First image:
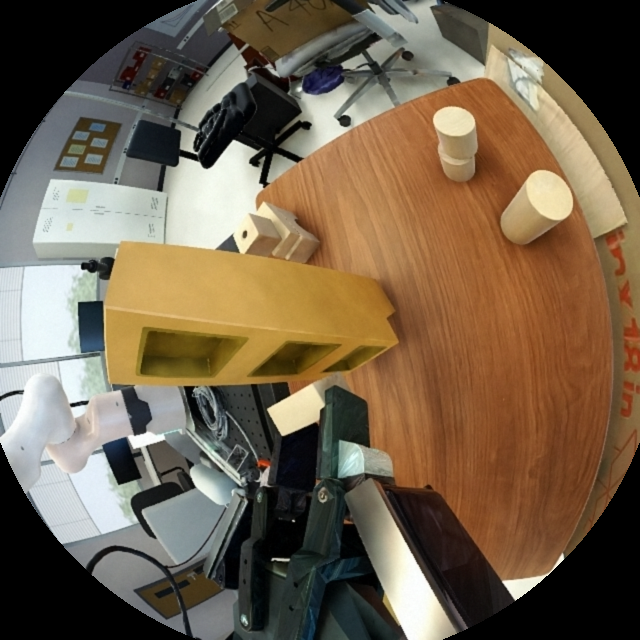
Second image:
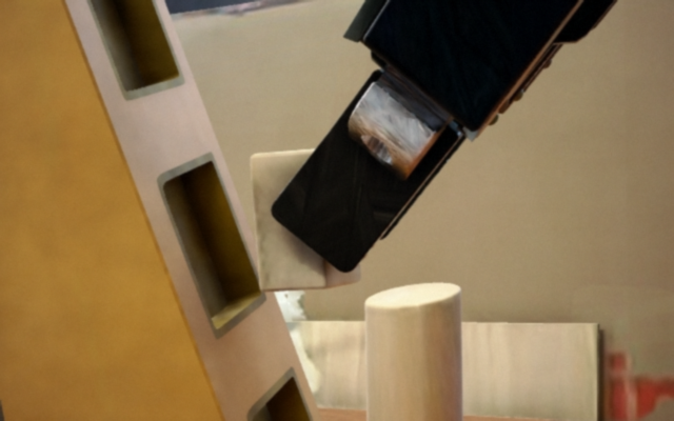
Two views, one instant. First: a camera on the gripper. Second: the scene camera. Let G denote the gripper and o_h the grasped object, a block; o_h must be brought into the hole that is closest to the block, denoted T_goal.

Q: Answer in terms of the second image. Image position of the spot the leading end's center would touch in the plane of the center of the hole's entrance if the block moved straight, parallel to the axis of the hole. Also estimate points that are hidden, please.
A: (213, 243)
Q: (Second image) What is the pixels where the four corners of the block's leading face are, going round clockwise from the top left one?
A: (247, 152), (289, 156), (300, 285), (258, 293)
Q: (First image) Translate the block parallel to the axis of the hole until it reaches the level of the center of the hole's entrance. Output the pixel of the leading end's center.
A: (293, 361)
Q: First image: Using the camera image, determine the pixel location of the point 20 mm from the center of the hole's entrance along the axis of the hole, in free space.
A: (307, 399)
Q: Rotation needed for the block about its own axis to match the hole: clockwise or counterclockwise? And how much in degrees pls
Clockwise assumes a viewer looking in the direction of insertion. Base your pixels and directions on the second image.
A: Counterclockwise, 10 deg
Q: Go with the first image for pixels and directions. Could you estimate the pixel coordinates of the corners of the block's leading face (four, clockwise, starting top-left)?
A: (264, 409), (312, 382), (340, 369), (297, 394)
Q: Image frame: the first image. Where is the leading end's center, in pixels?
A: (303, 389)
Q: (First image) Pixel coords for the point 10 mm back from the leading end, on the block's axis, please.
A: (314, 408)
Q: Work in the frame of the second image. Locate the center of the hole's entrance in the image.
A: (213, 241)
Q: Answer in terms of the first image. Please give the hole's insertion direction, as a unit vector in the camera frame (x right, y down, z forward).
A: [-0.34, -0.83, 0.44]
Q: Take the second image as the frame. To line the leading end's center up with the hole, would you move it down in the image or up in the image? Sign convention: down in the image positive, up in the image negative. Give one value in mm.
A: -0.2
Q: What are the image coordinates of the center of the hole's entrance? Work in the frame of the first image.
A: (293, 361)
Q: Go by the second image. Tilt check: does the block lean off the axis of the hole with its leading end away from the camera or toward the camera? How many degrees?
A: Toward, 1 deg
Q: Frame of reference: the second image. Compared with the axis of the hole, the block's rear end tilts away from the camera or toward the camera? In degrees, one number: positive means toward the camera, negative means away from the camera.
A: -1
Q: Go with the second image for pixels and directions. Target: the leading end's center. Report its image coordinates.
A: (275, 222)
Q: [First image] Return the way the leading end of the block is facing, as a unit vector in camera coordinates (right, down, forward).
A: [-0.49, -0.83, 0.26]
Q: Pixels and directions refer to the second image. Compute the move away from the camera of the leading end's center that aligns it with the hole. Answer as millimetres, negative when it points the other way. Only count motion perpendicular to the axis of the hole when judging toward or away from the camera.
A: 0.2
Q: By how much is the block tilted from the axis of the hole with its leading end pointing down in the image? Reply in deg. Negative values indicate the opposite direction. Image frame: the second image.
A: -13
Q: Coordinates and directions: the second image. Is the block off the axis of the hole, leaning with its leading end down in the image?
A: No
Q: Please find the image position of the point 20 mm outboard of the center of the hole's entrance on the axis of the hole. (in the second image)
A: (295, 213)
